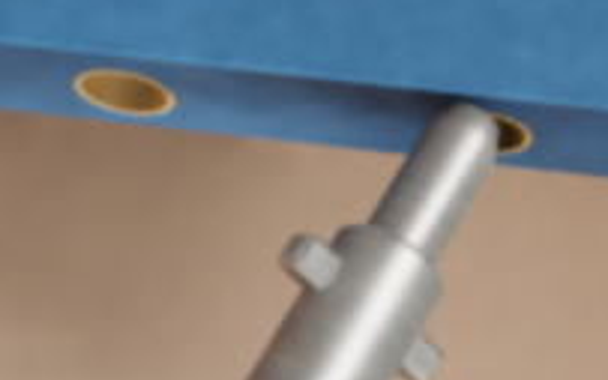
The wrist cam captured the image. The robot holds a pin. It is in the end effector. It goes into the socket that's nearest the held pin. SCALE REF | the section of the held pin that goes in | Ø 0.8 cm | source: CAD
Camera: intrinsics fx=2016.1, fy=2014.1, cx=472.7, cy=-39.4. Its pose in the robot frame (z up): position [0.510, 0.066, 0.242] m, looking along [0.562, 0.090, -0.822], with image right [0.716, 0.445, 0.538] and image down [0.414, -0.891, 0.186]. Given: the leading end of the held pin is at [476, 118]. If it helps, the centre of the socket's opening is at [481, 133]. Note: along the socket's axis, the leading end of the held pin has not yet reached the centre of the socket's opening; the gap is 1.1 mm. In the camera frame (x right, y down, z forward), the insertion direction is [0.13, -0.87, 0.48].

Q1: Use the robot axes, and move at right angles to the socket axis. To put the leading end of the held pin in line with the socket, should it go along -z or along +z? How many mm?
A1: 4 mm -z

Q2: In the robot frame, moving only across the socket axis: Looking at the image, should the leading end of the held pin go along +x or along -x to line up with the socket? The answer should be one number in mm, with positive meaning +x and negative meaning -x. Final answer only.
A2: 4

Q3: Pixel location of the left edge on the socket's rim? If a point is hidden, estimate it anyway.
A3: [436, 126]

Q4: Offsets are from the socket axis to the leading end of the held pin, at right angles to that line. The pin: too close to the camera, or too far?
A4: Too close

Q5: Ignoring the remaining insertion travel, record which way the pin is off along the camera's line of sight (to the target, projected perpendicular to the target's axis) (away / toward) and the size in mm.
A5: Toward, 6 mm

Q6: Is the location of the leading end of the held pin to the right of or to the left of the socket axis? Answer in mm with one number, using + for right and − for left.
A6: -1

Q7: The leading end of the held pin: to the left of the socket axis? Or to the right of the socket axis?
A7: left

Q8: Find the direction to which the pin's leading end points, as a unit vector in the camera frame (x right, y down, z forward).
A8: [0.46, -0.74, 0.49]

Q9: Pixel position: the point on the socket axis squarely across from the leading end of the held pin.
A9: [479, 142]

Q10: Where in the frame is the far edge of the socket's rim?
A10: [478, 150]

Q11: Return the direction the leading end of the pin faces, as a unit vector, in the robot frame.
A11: [0.30, 0.91, -0.29]

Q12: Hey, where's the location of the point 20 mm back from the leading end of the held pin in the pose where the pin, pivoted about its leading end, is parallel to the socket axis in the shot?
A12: [449, 302]

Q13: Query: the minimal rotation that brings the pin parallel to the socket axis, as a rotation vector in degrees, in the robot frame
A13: [-11, 9, 15]

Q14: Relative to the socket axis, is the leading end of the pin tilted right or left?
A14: right

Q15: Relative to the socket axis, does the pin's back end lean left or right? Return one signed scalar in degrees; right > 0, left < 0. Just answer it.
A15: -20
